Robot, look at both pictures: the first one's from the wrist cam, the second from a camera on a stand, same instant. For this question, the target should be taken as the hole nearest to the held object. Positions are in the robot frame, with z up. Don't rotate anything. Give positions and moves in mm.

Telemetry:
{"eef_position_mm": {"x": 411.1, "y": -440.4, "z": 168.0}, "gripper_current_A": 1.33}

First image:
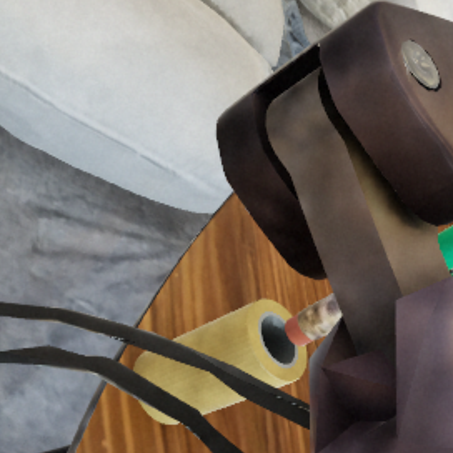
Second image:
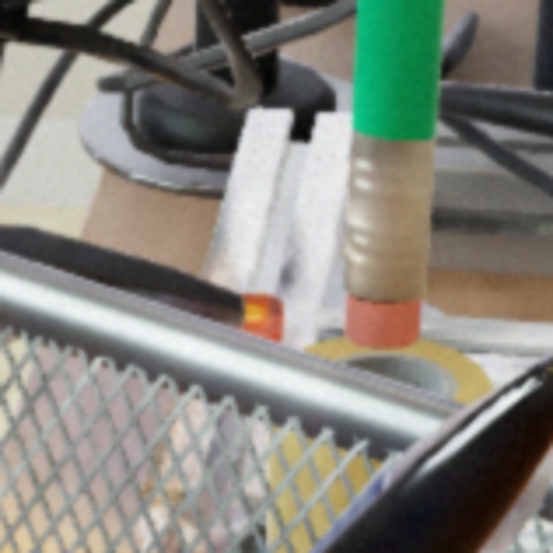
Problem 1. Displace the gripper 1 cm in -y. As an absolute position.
{"x": 411.1, "y": -450.4, "z": 168.0}
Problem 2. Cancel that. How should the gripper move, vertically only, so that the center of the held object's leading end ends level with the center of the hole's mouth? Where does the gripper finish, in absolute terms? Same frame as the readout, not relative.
{"x": 411.1, "y": -440.4, "z": 161.9}
